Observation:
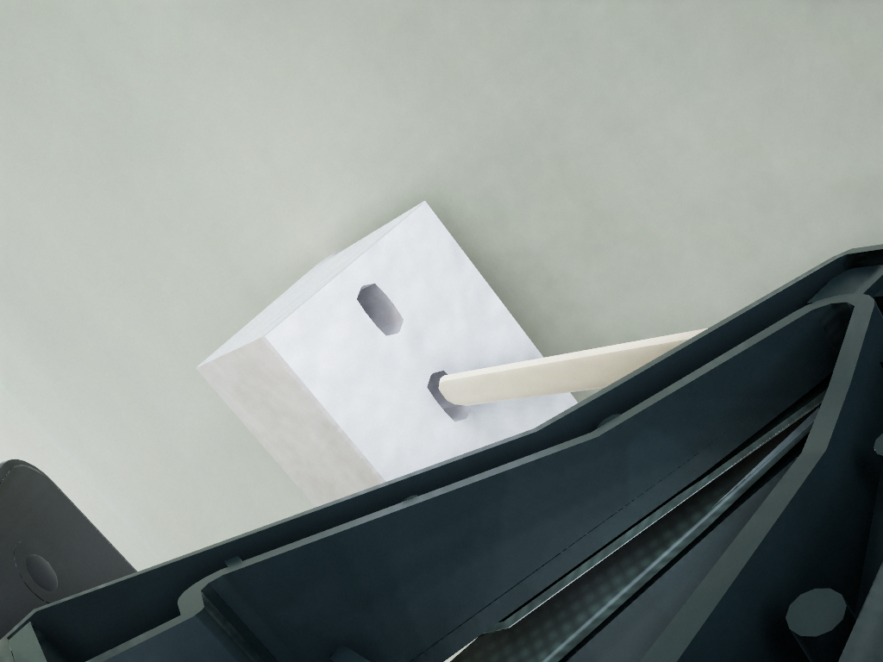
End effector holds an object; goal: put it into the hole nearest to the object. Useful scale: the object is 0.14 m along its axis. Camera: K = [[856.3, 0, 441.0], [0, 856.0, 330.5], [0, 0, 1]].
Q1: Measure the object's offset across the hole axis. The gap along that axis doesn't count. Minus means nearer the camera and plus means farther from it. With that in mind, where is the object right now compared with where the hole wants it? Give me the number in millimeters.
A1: -1.9 mm
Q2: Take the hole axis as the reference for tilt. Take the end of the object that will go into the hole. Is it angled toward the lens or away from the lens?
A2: Toward the lens
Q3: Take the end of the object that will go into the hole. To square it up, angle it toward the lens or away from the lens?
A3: Away from the lens
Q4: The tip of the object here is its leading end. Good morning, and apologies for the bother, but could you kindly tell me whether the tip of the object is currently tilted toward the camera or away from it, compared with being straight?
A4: Toward
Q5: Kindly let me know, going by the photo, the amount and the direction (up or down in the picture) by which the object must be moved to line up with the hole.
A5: Down, 0.7 mm
